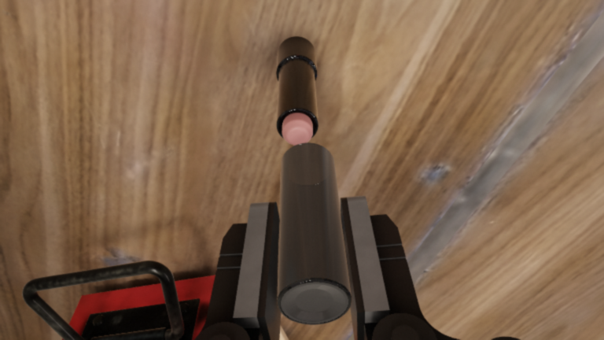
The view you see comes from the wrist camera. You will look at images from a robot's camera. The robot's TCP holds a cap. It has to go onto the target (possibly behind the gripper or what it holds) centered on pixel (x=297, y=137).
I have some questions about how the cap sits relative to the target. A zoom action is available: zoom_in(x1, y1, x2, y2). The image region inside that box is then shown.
zoom_in(230, 100, 380, 250)
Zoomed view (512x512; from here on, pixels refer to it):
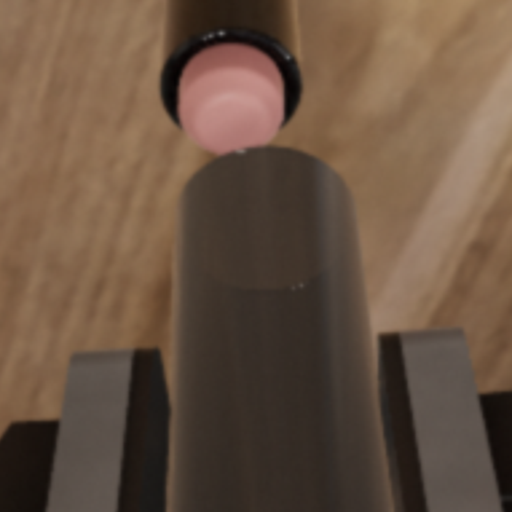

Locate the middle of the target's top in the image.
(231, 127)

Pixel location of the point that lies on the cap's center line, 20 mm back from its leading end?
(271, 352)

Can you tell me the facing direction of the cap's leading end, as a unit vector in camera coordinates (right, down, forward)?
[-0.02, -0.60, 0.80]

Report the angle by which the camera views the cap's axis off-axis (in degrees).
37

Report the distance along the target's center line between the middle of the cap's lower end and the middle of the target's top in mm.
13.5 mm

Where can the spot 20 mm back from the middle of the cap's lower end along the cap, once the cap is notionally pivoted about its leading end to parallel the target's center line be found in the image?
(270, 362)

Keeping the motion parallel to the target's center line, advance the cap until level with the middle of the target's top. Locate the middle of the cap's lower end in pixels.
(262, 141)

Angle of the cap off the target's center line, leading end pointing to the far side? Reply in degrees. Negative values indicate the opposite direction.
4

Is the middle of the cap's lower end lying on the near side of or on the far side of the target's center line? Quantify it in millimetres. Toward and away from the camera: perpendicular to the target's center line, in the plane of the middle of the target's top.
2.1 mm to the far side

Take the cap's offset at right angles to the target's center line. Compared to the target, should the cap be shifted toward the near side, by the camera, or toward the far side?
Toward the near side, 2.1 mm.
